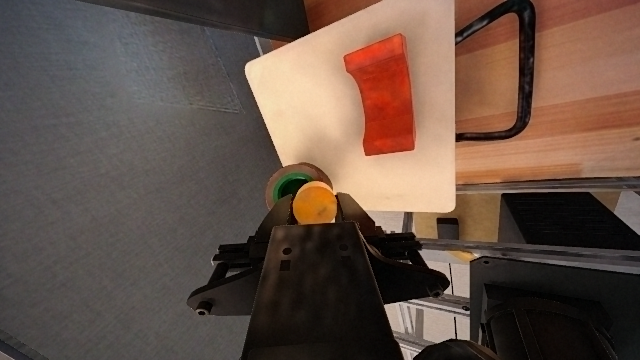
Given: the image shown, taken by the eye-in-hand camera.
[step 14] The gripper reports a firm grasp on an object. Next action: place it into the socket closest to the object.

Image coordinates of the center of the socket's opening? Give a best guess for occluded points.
(296, 194)

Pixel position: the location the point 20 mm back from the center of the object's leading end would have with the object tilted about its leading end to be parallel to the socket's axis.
(314, 199)

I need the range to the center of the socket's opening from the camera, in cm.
15.2 cm

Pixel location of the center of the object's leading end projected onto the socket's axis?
(295, 194)

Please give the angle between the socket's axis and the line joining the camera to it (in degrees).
6.4 deg

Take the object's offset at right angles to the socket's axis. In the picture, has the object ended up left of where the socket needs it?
No

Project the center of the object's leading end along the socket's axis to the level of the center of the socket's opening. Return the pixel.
(315, 198)

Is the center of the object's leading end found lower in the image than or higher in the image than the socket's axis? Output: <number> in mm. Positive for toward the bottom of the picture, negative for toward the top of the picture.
+3.2

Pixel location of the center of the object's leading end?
(315, 198)

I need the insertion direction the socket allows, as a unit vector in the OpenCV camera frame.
[-0.01, 0.08, 1.00]

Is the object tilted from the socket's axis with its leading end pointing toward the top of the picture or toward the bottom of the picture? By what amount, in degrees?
up, 11.4 deg

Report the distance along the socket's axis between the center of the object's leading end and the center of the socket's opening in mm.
Can't tell exactly from nearly end-on: about 0 to 10 mm. A side view would help.
